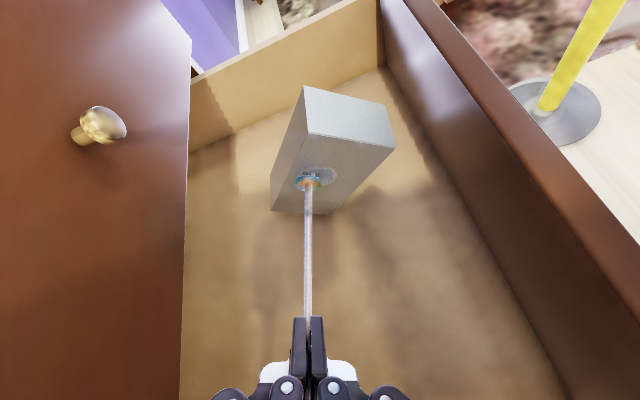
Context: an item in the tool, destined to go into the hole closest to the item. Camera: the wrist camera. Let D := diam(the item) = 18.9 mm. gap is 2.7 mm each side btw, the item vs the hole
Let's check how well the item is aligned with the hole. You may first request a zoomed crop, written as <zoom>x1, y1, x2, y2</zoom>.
<zoom>230, 130, 390, 290</zoom>
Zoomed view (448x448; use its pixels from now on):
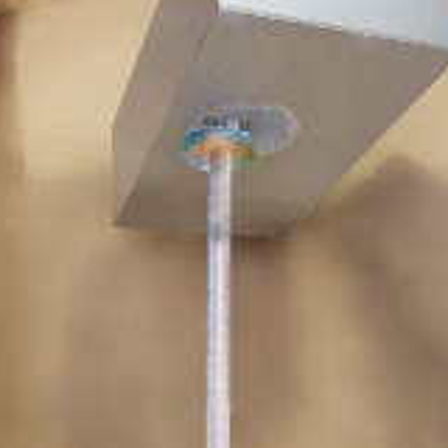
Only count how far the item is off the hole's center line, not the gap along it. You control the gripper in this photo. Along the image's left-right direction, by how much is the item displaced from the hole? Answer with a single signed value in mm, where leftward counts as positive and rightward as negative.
+6.1 mm
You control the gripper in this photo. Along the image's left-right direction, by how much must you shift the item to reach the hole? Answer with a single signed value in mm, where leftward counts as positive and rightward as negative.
-6.1 mm
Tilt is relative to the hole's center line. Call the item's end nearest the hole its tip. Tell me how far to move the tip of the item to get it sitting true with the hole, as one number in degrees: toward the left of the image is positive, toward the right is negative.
5°
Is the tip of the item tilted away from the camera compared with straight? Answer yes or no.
yes
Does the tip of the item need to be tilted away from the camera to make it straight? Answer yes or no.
no
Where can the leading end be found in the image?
(219, 146)
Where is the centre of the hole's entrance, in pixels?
(243, 132)
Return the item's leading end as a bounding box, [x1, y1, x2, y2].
[180, 125, 258, 166]
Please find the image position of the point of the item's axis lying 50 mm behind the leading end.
(218, 346)
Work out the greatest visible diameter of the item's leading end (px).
78 px
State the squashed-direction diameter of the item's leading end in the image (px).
41 px
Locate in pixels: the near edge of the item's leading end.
(217, 125)
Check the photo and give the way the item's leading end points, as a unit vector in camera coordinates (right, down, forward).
[-0.01, -0.88, 0.47]
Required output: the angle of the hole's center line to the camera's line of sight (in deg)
59°
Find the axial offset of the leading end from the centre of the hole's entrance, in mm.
3.5 mm
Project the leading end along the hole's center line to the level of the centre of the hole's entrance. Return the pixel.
(218, 134)
